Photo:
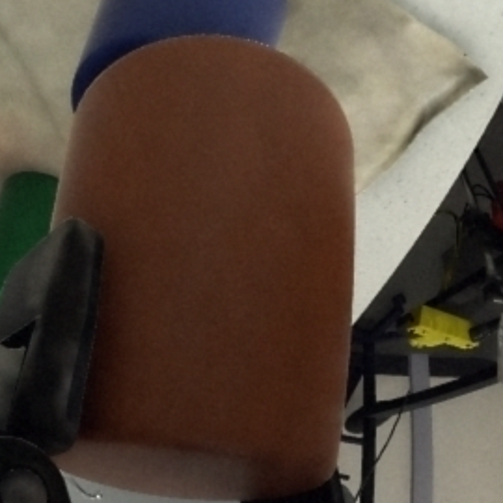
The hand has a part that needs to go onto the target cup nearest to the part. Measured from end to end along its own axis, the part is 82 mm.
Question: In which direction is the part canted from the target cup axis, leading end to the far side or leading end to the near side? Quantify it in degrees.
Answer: 4° to the far side
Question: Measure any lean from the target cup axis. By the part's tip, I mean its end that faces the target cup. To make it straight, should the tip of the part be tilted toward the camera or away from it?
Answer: The tip should be tilted 4° toward the camera.
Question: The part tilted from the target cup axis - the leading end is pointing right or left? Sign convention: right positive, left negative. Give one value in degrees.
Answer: -3
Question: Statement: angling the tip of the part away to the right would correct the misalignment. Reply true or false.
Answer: true
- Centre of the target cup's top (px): [154, 120]
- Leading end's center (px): [210, 163]
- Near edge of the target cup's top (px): [170, 44]
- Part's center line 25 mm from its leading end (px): [203, 233]
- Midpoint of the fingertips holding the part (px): [183, 317]
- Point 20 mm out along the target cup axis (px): [137, 168]
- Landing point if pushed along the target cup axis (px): [215, 136]
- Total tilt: 5°
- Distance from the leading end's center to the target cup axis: 18 mm
